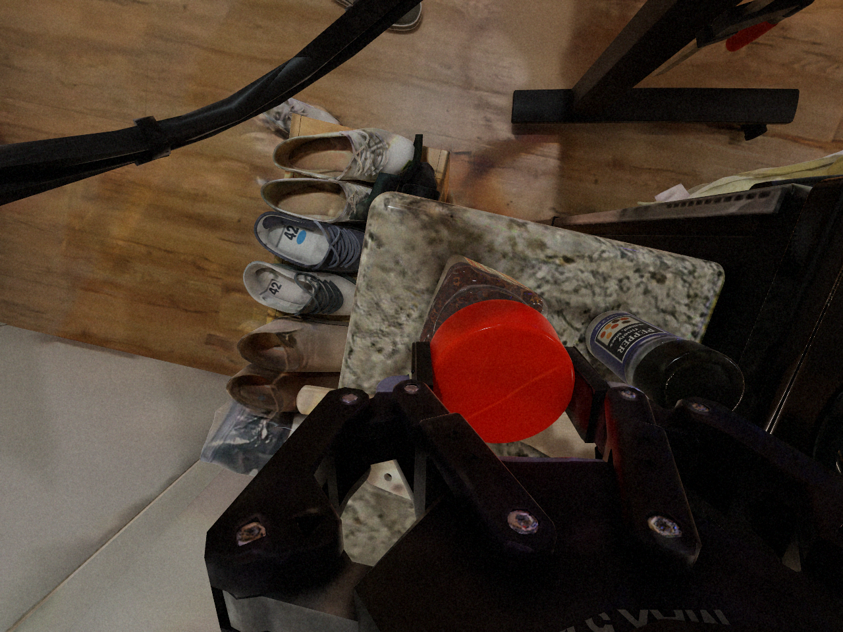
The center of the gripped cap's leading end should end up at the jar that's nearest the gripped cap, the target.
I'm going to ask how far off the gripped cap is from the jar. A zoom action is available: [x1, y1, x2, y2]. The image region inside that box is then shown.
[400, 260, 610, 470]
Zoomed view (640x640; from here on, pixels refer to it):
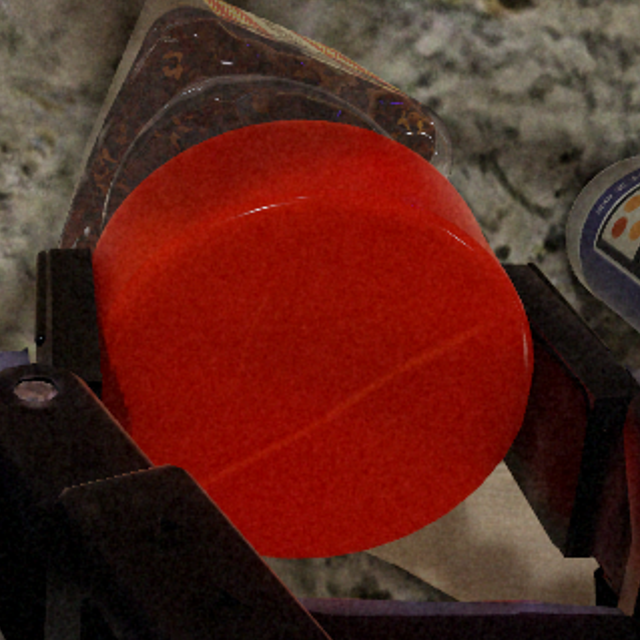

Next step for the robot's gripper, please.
Swing the gripped cap's back end 14° towards the camera, pivoting on its leading end. Move the gripped cap 2.3 mm towards the camera. Then guide it straight on.
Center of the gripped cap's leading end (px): [282, 302]
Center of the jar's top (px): [271, 270]
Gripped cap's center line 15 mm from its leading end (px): [300, 364]
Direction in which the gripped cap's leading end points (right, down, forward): [0.01, -0.43, 0.90]
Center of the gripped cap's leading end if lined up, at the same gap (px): [277, 287]
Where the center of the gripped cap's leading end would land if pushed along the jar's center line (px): [276, 284]
